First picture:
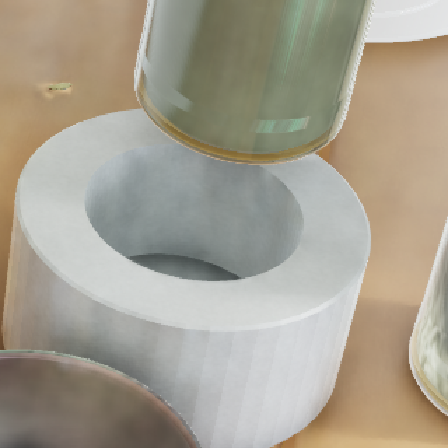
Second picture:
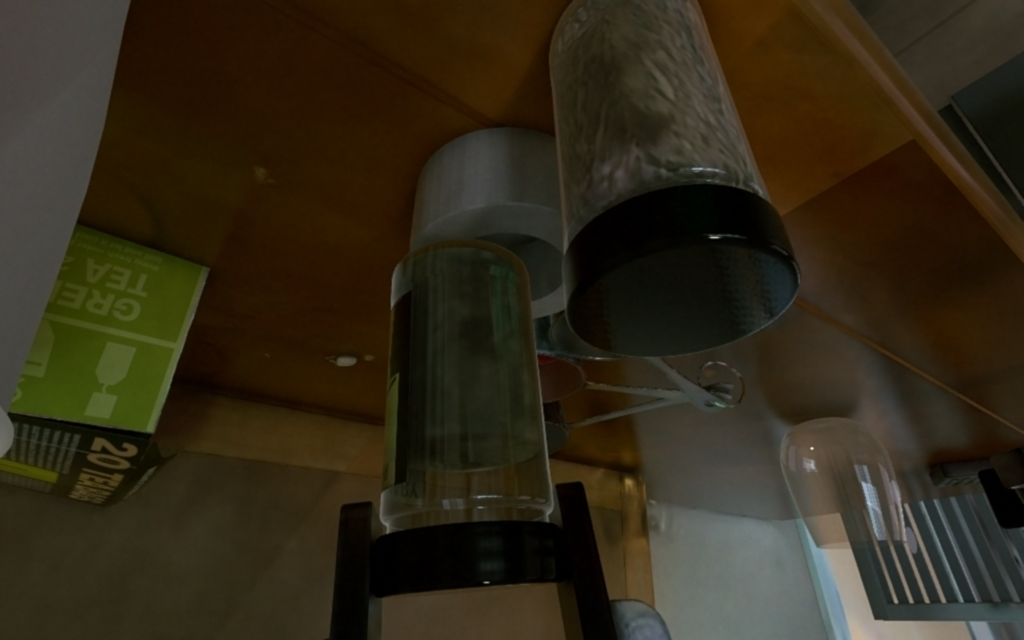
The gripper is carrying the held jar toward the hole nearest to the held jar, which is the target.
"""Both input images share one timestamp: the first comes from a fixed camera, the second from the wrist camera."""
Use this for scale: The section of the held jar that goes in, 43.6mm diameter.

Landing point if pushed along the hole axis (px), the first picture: (228, 153)
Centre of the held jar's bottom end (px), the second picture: (461, 278)
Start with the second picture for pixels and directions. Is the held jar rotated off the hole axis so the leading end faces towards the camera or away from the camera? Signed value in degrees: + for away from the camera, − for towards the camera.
-1
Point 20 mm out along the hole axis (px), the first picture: (209, 128)
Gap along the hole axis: 13.5 mm
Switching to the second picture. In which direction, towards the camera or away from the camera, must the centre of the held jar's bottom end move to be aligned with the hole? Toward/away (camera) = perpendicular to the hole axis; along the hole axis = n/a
Away
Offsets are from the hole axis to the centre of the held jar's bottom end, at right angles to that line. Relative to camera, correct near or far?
Far
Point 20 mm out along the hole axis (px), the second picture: (507, 319)
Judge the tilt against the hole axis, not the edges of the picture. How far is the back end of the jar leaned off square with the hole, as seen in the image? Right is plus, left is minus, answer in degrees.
4°
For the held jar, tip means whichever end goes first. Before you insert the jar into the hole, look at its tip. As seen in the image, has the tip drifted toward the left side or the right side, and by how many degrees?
The left side, 4 degrees
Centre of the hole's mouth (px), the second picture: (507, 272)
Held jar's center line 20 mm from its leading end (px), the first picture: (256, 20)
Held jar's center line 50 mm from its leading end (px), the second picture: (465, 427)
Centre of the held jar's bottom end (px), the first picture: (238, 100)
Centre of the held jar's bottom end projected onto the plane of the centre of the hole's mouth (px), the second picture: (463, 245)
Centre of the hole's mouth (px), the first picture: (194, 209)
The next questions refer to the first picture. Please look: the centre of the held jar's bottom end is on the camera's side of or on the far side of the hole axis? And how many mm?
Far side, 21.1 mm
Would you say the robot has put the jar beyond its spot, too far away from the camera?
Yes
